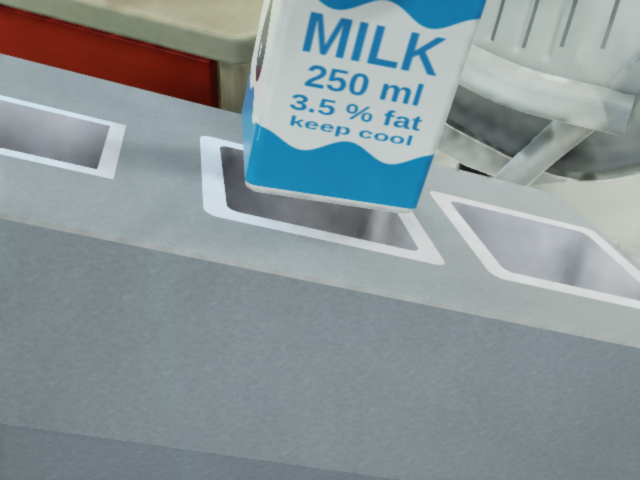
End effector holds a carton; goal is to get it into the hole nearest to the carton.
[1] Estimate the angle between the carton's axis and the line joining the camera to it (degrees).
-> 65
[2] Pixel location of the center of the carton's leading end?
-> x=321, y=166
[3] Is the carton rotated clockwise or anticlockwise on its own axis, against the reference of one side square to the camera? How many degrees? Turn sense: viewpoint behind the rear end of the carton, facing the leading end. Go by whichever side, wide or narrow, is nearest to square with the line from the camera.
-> 13° anticlockwise
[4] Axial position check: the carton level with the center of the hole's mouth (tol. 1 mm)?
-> No
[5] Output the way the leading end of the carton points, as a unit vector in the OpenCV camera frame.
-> [-0.23, 0.83, 0.51]
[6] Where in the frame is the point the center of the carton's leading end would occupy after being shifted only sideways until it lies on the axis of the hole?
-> x=321, y=166
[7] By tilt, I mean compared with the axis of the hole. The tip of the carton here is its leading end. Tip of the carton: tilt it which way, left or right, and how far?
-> 3° to the left
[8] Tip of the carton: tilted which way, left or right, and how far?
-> 3° to the right
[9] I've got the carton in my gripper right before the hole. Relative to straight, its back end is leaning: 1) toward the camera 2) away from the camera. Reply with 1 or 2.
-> 1
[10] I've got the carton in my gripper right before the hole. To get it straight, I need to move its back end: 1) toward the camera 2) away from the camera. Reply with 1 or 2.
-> 2
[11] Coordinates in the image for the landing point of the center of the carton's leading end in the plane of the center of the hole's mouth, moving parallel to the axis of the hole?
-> x=312, y=194
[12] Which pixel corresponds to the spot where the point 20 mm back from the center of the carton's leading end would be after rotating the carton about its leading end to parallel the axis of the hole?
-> x=346, y=86
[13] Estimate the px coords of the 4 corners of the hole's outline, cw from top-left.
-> x=219, y=144, x=378, y=182, x=421, y=252, x=227, y=209
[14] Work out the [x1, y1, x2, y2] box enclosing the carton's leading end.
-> [240, 119, 413, 219]
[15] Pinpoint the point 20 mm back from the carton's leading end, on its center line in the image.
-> x=342, y=89
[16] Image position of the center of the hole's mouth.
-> x=313, y=194
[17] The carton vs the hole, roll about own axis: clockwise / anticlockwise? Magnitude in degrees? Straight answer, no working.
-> 0°
